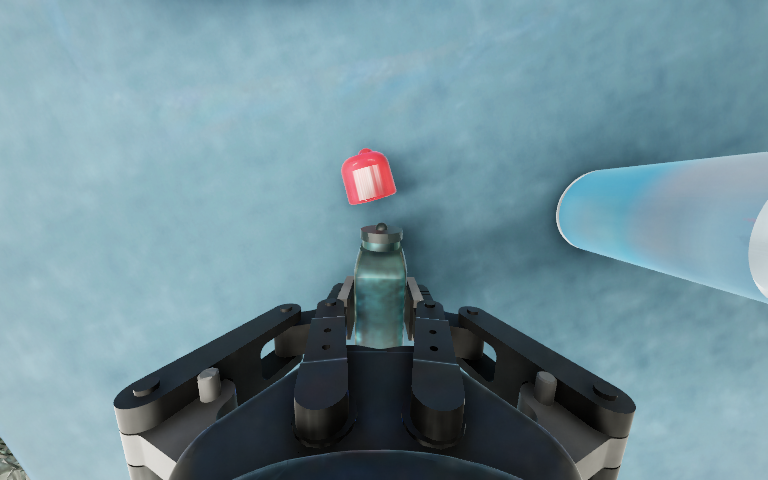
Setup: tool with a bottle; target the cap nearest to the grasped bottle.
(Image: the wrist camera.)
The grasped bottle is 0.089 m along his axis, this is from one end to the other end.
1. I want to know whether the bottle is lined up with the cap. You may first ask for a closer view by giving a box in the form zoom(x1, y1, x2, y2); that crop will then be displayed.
zoom(250, 160, 460, 370)
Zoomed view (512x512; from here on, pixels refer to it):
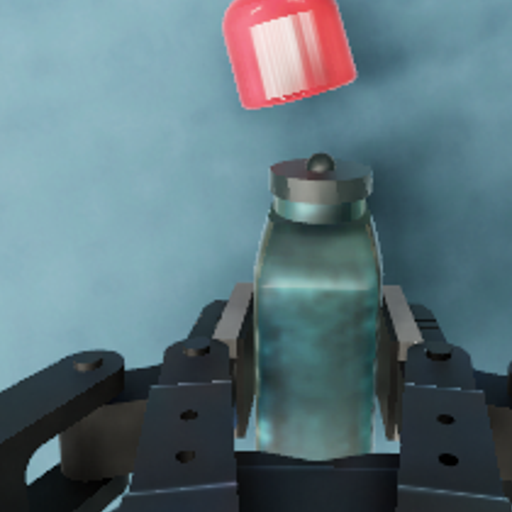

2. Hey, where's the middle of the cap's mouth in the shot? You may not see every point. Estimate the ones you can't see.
(300, 94)

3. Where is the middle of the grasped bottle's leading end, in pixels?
(321, 152)

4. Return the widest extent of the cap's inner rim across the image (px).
101

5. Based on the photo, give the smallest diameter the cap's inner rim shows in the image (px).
8

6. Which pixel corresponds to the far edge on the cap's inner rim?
(299, 90)

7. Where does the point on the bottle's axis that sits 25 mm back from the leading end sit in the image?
(319, 254)

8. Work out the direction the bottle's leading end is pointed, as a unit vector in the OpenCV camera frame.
[0.02, -0.96, -0.27]

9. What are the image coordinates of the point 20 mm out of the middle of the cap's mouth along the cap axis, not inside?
(321, 172)

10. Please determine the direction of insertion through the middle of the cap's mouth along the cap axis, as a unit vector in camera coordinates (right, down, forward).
[-0.25, -0.94, -0.24]

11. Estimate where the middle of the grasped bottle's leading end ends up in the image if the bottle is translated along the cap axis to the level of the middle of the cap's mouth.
(306, 96)

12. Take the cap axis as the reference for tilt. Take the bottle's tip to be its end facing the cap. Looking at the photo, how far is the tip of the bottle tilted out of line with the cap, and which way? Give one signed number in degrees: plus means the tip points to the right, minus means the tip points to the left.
16°

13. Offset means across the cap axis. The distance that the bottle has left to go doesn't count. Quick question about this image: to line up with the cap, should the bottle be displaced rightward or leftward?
It should be displaced leftward.

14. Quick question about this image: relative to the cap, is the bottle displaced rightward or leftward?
It's displaced rightward.

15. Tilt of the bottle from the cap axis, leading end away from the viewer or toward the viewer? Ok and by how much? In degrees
2° toward

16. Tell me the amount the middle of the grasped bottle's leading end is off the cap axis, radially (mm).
11.2
